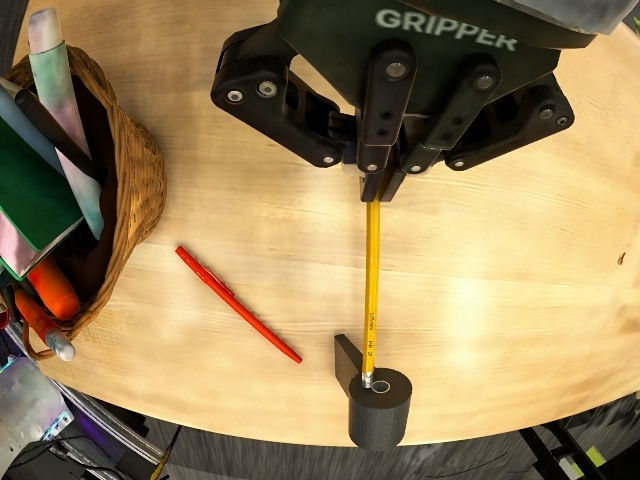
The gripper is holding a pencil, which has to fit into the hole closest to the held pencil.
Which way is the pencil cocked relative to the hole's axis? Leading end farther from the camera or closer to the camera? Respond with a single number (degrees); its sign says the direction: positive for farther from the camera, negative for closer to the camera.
-2.4
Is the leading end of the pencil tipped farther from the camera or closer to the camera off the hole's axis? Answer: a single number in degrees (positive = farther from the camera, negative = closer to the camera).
-2.4
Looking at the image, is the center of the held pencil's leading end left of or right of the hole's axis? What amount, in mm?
Left, 9.7 mm
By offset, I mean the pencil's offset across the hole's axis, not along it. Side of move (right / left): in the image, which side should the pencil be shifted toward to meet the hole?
Right
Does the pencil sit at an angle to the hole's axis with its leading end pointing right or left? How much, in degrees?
Left, 0.8°
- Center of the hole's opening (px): [380, 386]
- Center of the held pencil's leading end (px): [367, 384]
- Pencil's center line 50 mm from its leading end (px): [370, 324]
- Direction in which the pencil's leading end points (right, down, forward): [0.02, 0.98, 0.22]
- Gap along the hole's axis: 1.8 mm
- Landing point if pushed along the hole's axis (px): [367, 386]
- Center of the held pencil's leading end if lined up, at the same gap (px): [380, 384]
